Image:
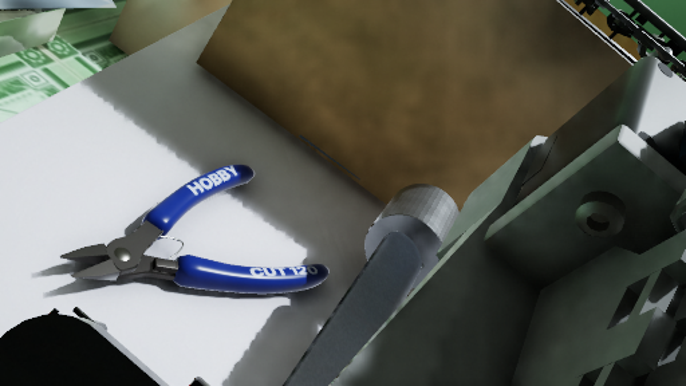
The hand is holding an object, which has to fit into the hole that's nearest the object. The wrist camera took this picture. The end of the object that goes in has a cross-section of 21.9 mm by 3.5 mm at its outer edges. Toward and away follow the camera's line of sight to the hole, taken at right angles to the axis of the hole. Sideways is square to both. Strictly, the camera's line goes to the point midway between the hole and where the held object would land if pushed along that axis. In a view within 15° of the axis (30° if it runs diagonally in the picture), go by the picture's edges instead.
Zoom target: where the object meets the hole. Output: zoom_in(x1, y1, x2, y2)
zoom_in(310, 180, 510, 380)
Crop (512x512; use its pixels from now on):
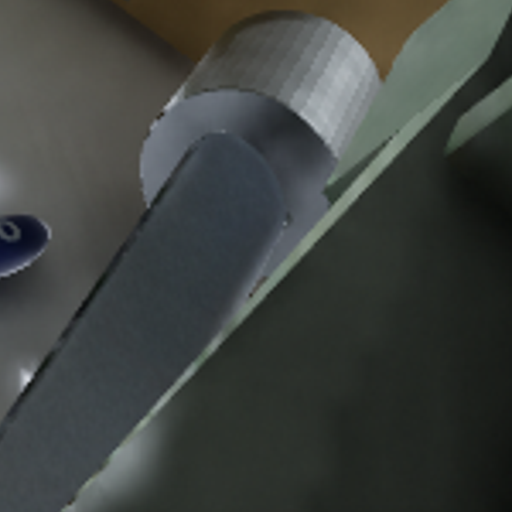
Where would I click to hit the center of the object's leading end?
x=255, y=158
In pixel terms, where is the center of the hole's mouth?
x=239, y=185
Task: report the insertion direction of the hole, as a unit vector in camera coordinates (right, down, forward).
[0.35, -0.35, 0.87]
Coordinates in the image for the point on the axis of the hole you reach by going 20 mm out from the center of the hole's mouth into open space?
x=209, y=236
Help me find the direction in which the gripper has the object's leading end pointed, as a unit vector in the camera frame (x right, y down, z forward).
[0.40, -0.45, 0.80]
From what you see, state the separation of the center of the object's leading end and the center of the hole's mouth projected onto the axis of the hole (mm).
4 mm
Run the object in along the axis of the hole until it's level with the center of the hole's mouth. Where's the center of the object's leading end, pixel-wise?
x=260, y=150
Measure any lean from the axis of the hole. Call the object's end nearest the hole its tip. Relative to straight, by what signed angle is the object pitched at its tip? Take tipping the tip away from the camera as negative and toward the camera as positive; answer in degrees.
+7°
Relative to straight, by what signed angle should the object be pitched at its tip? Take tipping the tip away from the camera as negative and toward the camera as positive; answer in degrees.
-7°
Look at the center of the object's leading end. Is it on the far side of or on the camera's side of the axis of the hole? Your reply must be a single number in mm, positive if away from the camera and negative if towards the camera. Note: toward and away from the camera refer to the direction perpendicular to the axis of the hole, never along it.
-9
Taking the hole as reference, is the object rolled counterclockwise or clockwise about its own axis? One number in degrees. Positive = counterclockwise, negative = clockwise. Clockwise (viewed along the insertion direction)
-10
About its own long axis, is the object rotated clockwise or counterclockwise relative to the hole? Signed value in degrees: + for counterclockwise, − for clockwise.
-10
